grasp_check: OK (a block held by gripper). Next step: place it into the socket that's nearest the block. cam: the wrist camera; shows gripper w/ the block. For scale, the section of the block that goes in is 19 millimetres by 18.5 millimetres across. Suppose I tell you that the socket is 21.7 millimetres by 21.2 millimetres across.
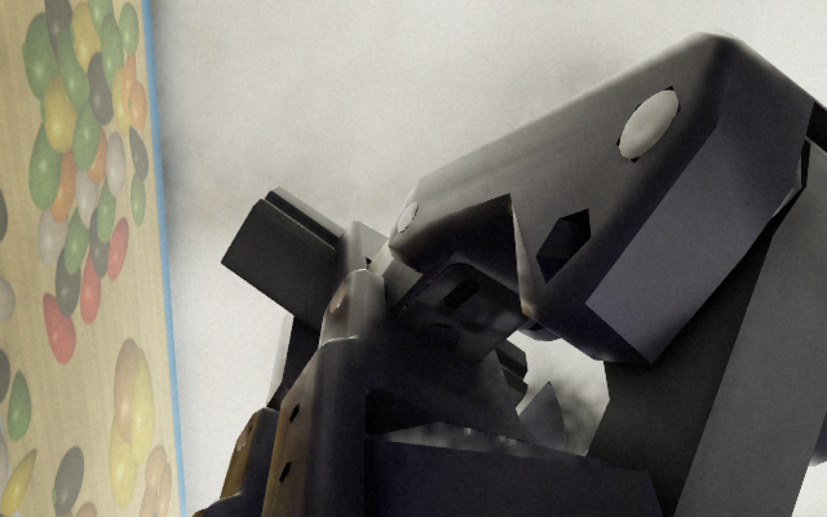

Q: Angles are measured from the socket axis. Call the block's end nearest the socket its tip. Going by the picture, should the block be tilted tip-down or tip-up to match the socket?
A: tip-up
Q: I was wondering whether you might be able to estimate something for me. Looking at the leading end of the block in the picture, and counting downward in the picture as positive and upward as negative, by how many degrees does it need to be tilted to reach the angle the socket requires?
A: -3°
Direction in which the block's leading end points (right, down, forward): [0.82, 0.56, 0.07]
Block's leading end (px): [505, 401]
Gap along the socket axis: 4 mm
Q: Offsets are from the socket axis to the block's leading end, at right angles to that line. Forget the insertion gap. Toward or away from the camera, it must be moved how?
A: Toward the camera
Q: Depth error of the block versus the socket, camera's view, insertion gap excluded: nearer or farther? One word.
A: farther
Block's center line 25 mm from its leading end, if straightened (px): [411, 345]
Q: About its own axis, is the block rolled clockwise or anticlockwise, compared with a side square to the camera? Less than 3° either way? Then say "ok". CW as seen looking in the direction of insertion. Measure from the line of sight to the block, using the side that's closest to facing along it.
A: Clockwise
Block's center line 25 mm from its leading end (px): [411, 338]
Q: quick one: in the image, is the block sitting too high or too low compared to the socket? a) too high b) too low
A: a
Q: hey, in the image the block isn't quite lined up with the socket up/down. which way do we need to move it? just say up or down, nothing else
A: down
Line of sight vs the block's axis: 73°
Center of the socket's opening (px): [527, 444]
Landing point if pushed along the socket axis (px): [519, 410]
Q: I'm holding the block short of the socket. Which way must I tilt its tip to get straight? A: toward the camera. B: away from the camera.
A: B
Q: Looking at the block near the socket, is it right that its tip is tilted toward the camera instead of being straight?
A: Yes
